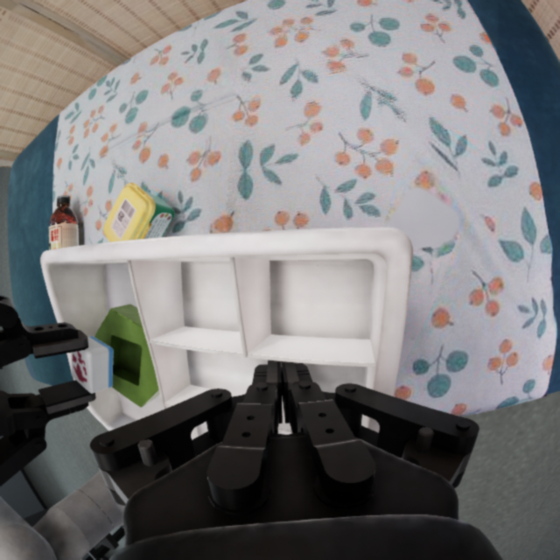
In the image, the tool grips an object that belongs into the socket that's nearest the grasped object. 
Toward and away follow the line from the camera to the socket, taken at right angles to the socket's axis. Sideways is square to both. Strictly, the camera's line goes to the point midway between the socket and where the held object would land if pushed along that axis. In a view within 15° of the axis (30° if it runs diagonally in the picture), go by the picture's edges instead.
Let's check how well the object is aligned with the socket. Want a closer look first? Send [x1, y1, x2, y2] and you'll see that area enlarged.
[60, 300, 160, 400]
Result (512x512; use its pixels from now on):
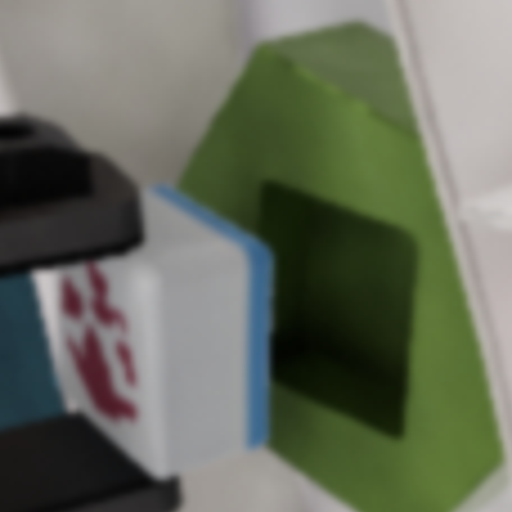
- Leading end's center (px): (216, 310)
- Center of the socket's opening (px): (326, 308)
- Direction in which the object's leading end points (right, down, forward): [0.43, -0.04, 0.90]
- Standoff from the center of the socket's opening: 12.0 mm
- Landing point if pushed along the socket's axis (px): (279, 285)

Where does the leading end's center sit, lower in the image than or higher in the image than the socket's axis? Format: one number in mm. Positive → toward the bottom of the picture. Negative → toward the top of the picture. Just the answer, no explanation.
-5.3

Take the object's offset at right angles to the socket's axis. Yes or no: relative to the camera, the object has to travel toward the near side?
Yes

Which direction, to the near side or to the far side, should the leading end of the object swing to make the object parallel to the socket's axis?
Far side

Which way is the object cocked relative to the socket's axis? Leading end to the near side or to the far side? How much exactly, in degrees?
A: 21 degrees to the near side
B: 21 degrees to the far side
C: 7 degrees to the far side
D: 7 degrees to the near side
D

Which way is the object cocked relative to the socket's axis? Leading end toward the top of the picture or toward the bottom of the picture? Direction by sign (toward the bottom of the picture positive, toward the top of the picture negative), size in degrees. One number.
+6
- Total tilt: 9 degrees
